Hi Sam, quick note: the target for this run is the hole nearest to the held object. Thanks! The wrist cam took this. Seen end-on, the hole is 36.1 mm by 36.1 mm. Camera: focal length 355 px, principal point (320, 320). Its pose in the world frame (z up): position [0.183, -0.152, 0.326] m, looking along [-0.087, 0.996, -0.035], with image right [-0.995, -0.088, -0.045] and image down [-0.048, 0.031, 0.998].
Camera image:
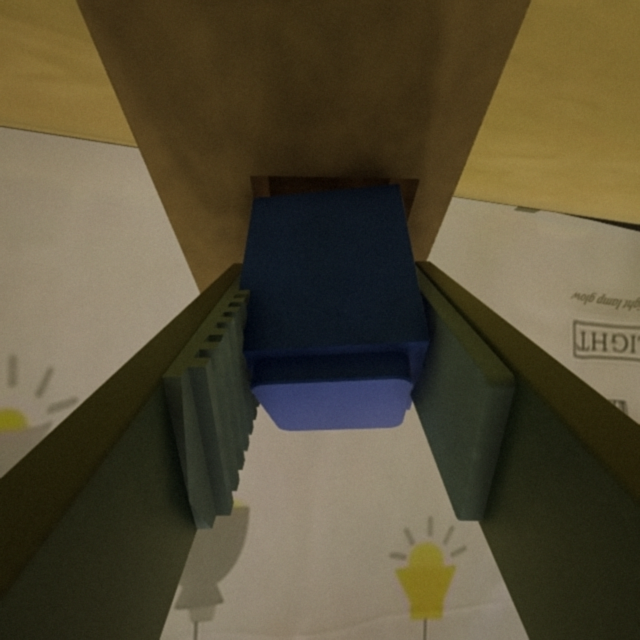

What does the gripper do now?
Roll the held object 8 degrees clockwise, as seen from its back end. Then slide it straight in.
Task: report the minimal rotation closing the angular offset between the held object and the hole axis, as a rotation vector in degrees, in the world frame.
[0, 0, 0]
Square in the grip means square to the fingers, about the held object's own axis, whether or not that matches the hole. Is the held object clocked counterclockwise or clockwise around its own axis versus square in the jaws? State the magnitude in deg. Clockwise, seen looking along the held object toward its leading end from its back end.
6 degrees counterclockwise
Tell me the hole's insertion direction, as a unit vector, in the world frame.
[-0.01, 0.52, -0.86]
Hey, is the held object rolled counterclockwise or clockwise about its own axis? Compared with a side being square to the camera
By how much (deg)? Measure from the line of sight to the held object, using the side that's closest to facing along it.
4 degrees counterclockwise
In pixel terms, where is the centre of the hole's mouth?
(331, 239)
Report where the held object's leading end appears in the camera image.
(331, 243)
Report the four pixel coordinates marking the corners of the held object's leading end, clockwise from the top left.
(252, 197), (399, 182), (391, 279), (282, 287)
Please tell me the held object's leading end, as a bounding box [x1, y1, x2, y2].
[252, 182, 399, 287]
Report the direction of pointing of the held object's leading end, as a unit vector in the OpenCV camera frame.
[0.00, -0.84, 0.55]
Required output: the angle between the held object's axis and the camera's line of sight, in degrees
45
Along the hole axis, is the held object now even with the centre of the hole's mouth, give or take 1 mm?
yes
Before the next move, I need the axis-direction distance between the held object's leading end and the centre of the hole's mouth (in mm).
0.7
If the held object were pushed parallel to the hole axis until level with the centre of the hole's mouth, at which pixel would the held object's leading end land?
(331, 241)
